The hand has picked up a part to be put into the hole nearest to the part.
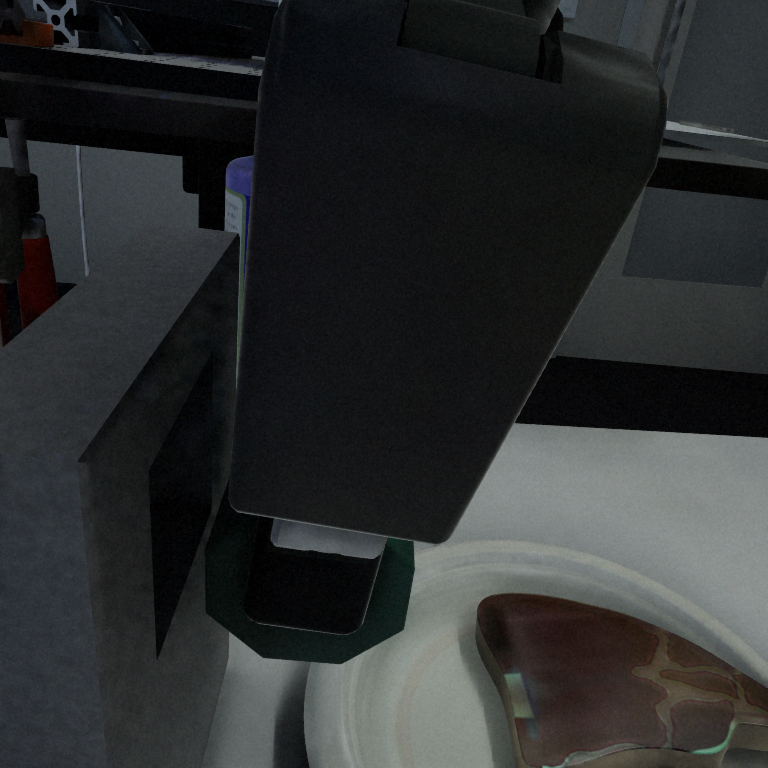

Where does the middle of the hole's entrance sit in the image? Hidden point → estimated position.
[186, 494]
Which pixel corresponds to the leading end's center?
[226, 514]
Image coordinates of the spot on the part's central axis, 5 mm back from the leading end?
[250, 516]
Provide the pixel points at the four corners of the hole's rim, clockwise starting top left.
[213, 349], [211, 509], [156, 662], [148, 471]
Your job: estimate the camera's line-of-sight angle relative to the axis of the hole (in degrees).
78°
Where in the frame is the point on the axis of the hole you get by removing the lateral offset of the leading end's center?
[211, 497]
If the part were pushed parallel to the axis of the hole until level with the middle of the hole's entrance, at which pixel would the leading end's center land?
[205, 512]
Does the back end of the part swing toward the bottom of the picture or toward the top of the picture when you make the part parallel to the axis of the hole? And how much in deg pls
Down, 1°
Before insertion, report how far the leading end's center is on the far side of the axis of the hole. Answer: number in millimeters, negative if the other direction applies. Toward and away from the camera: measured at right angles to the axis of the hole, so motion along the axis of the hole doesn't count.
21
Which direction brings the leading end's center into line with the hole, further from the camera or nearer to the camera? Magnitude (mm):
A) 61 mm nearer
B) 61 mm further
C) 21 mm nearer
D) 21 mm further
C
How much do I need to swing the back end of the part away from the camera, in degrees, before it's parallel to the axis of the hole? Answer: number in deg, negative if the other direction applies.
0
